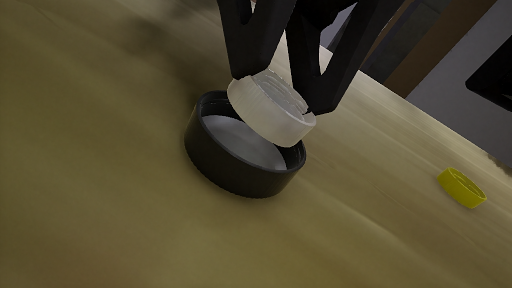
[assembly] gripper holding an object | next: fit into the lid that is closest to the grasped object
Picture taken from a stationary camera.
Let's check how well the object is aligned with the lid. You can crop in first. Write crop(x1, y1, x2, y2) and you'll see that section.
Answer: crop(150, 50, 360, 260)
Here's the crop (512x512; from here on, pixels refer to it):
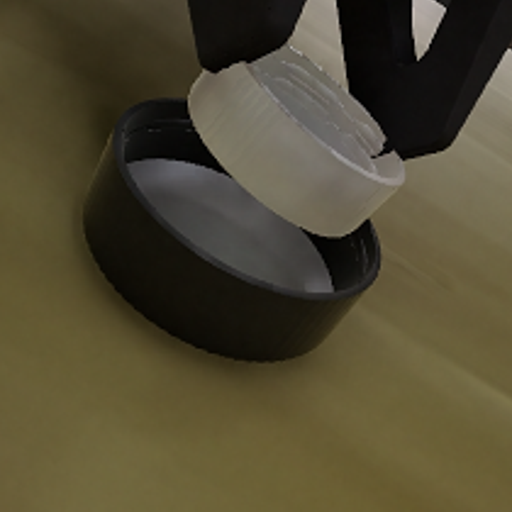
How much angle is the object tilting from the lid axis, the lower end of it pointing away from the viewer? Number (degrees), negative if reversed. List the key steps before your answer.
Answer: If it were straight, the object would be seen about 64° from end-on
It's seen about 69° from end-on
Its back end leans 69 - 64 = 5° away from the viewer, so its lower end points toward the viewer
Answer: -5
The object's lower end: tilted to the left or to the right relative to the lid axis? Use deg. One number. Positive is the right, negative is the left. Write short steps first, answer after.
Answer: Lower end at [273, 159]
10 mm back along its center line: [319, 107]
If it were straight, that would be at [308, 101]
The difference has a component of 12.1 px to the right
At about 7.45 px/mm, that's 12.1 / 7.45 = 1.6 mm
Its back end leans asin(1.6 / 10) = 9° that way, so its lower end points to the left
Answer: -9
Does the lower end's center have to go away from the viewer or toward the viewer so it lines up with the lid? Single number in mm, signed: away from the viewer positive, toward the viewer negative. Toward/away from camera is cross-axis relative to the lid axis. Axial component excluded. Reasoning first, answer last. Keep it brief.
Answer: Lower end at [273, 159], lid at [256, 186]
Gap along the axis ≈ 4.9 mm
Pushed straight in, it lands at [256, 185]
Its miss has a component of 0.9 px away from the viewer
Scale that way ≈ 3.26 px/mm
Offset = 0.9 / 3.26 = 0.3 mm
Answer: -0.3
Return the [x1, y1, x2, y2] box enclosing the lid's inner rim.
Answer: [122, 100, 375, 292]
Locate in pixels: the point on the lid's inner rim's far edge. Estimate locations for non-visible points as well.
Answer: [286, 138]
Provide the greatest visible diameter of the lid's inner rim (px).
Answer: 285
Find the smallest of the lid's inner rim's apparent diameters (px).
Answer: 139
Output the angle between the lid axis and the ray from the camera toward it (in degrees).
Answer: 62
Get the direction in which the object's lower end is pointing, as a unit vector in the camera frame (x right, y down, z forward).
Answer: [-0.61, 0.65, 0.44]
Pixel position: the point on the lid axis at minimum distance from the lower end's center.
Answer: [272, 160]
